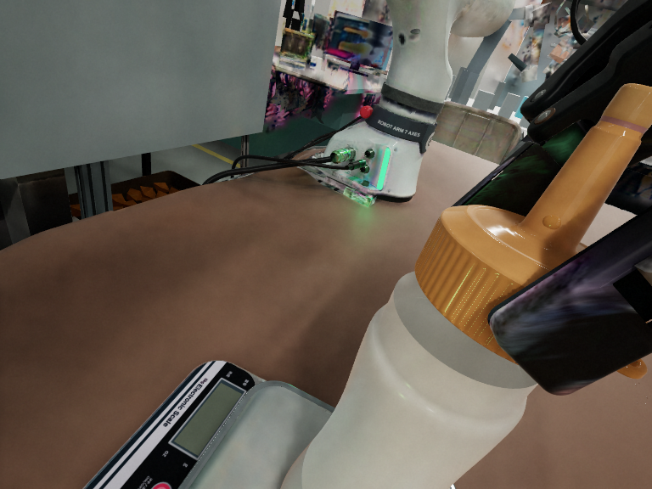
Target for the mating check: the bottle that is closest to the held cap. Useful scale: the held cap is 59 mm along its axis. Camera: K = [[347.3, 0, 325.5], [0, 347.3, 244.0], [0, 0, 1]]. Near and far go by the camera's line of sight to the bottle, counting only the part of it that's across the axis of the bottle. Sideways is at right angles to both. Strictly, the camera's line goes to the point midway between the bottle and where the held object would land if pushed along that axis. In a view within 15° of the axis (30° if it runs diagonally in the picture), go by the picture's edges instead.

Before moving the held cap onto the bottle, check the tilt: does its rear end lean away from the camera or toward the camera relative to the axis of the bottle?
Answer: away
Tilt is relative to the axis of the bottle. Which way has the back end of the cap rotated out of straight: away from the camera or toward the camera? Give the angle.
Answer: Away from the camera, 4.7°
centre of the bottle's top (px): (449, 347)
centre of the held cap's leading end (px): (501, 303)
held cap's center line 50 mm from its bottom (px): (617, 131)
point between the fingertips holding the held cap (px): (469, 291)
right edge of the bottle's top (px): (527, 400)
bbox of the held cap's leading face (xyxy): [414, 252, 602, 381]
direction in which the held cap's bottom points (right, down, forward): [-0.29, 0.84, 0.46]
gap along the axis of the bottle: 22.4 mm
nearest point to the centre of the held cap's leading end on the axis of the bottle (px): (481, 296)
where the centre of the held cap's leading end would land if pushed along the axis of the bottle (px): (467, 354)
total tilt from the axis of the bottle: 4.7°
